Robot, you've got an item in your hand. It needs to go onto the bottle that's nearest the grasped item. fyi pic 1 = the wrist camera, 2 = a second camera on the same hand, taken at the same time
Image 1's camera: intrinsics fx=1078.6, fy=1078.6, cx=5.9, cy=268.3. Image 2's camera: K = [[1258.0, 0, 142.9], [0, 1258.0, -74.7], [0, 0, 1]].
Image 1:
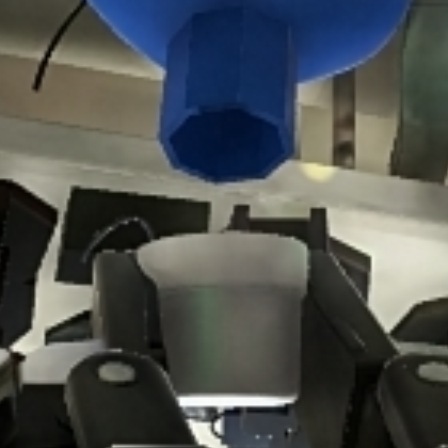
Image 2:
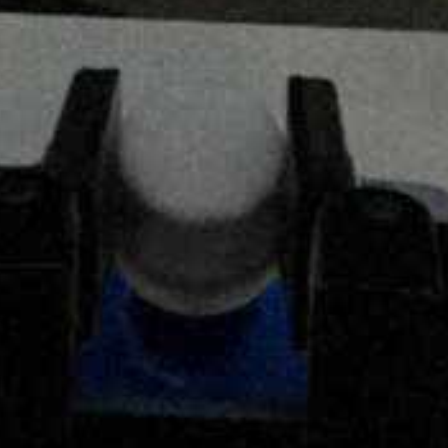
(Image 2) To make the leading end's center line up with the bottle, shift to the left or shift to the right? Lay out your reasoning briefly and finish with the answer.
Leading end at [197, 229], bottle at [193, 310]
Gap along the axis ≈ 12.1 mm
Pushed straight on, it lands at [186, 239]
Its miss has a component of 6.4 px to the left
Scale that way ≈ 6.68 px/mm
Offset = 6.4 / 6.68 = 1.0 mm
Final answer: Right

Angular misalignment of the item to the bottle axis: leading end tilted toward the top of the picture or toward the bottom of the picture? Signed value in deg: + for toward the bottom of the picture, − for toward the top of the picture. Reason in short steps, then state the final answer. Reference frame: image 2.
Leading end at [197, 229]
20 mm back along its center line: [200, 157]
If it were straight, that would be at [220, 210]
The difference has a component of 53.6 px toward the top of the picture
At about 7.92 px/mm, that's 53.6 / 7.92 = 6.8 mm
Its tail end leans asin(6.8 / 20) = 20° that way, so its leading end points toward the bottom of the picture
Final answer: 20

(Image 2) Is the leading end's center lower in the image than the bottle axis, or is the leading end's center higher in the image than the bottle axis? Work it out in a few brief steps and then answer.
Leading end at [197, 229], bottle at [193, 310]
Gap along the axis ≈ 12.1 mm
Pushed straight on, it lands at [186, 239]
Its miss has a component of 71.0 px toward the top of the picture
Scale that way ≈ 6.97 px/mm
Offset = 71.0 / 6.97 = 10.2 mm
Final answer: Higher

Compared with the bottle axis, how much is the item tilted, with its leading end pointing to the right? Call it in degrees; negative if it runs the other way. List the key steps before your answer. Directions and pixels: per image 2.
Leading end at [197, 229]
20 mm back along its center line: [200, 157]
If it were straight, that would be at [220, 210]
The difference has a component of 16.9 px to the left
At about 7.78 px/mm, that's 16.9 / 7.78 = 2.2 mm
Its tail end leans asin(2.2 / 20) = 6° that way, so its leading end points to the right
Final answer: 6

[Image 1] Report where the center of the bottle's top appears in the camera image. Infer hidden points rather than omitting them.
[226, 144]

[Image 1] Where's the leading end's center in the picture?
[220, 250]

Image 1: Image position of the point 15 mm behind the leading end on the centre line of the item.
[223, 348]

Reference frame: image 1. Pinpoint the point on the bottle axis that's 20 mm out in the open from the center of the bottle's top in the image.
[218, 258]

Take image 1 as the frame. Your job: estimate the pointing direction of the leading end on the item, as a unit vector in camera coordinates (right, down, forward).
[0.02, -0.98, 0.19]

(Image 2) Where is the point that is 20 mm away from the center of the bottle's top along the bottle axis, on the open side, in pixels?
[214, 301]

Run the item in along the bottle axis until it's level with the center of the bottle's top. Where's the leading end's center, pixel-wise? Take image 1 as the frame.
[224, 184]
